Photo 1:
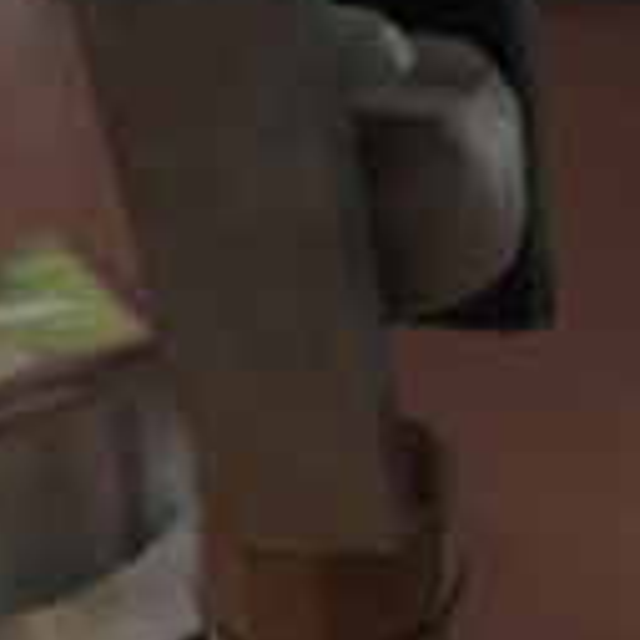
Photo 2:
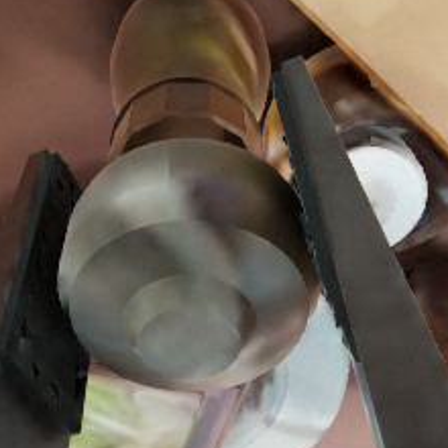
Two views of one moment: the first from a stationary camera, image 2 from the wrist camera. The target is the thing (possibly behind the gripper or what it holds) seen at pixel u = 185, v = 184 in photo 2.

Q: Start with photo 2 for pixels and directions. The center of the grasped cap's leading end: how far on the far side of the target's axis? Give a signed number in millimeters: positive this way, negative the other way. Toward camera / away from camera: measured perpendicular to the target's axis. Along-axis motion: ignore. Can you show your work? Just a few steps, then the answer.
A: Photo 2: leading end at (189, 236), target at (185, 184)
Photo 1: leading end at (345, 254), target at (321, 469)
Let g be the gap along the axis, d the offset away from photo 2's camera, and s the offset to the right in photo 2
s ≈ 1.3 mm
In photo 2 it looks 9.2 mm out along the axis: 0.48 g + 0.88 d - 0.01 s = 9.2
In photo 1 it looks 24.6 mm out along the axis: 0.82 g + 0.43 d - 0.37 s = 24.6
Solving: g = 35.2 mm, d = -8.7 mm
So: -8.7
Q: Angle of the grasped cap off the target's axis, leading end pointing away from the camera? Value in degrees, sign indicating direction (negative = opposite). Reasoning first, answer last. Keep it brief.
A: If it were straight, the grasped cap would be seen about 33° from end-on
It's seen about 38° from end-on
Its rear end leans 38 - 33 = 5° further from the camera, so its leading end points nearer to the camera
So: -5
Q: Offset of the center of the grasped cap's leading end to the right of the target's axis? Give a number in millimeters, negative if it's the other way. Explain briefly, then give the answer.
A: Leading end at (189, 236), target at (185, 184)
Gap along the axis ≈ 34.8 mm
Pushed straight on, it lands at (192, 151)
Its miss has a component of 5.7 px to the right
Scale that way ≈ 4.42 px/mm
Offset = 5.7 / 4.42 = 1.3 mm
So: 1.3
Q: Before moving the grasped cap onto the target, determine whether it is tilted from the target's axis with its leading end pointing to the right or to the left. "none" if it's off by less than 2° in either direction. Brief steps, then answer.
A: Leading end at (189, 236)
20 mm back along its center line: (189, 316)
If it were straight, that would be at (187, 306)
The difference has a component of 2.2 px to the right
At about 6.45 px/mm, that's 2.2 / 6.45 = 0.3 mm
Its rear end leans asin(0.3 / 20) = 1° that way, so its leading end points to the left
So: none
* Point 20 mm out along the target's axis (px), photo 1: (312, 337)
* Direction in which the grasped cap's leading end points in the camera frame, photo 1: [0.13, 0.81, 0.57]
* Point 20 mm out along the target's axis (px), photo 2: (183, 231)
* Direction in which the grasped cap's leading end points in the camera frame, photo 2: [0.00, -0.62, 0.79]
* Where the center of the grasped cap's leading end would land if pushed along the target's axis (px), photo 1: (356, 498)
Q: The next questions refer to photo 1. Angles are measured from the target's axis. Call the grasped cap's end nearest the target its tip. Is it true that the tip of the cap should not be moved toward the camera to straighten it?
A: Yes
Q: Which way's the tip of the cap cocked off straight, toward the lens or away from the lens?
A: Toward
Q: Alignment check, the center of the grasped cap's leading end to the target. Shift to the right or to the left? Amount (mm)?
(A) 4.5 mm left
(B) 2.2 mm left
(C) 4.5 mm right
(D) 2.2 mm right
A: A
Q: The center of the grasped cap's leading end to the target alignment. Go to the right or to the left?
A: Left
